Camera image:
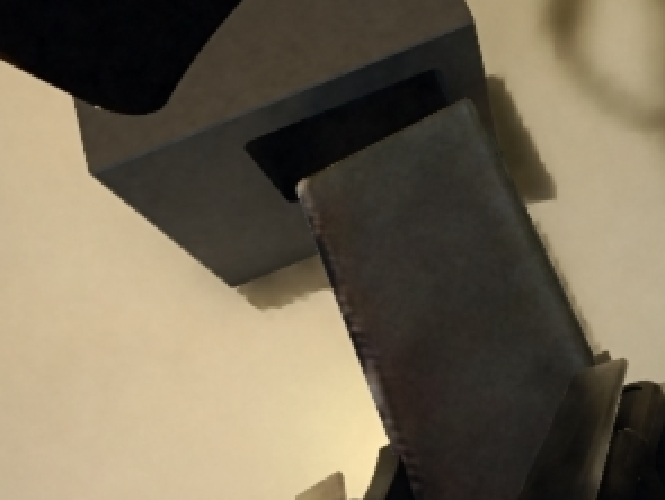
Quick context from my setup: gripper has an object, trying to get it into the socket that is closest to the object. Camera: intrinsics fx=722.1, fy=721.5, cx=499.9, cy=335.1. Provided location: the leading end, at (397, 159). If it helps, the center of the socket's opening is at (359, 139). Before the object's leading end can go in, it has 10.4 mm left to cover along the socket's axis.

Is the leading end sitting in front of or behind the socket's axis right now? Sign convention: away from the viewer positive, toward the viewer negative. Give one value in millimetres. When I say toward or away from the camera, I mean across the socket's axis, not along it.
-0.7

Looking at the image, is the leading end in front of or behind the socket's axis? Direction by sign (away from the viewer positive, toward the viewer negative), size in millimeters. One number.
-0.7

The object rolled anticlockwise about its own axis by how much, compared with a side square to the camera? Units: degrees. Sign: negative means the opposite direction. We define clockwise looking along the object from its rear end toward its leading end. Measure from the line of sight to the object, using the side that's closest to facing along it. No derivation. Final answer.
10

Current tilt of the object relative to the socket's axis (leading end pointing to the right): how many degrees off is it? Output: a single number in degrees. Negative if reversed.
-1

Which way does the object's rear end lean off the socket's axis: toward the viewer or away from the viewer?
away

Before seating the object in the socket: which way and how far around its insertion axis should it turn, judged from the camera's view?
clockwise 9°

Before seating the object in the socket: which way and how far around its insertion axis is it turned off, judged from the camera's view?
counterclockwise 9°

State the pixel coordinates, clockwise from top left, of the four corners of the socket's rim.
(240, 144), (440, 64), (461, 135), (289, 204)

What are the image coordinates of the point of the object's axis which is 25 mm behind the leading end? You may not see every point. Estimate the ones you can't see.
(430, 239)

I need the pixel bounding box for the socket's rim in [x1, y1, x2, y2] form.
[240, 64, 461, 204]

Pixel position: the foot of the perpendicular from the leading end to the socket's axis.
(370, 170)

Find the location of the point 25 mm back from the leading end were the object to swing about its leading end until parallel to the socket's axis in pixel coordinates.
(427, 236)

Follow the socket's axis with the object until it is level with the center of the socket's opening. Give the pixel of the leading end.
(385, 128)
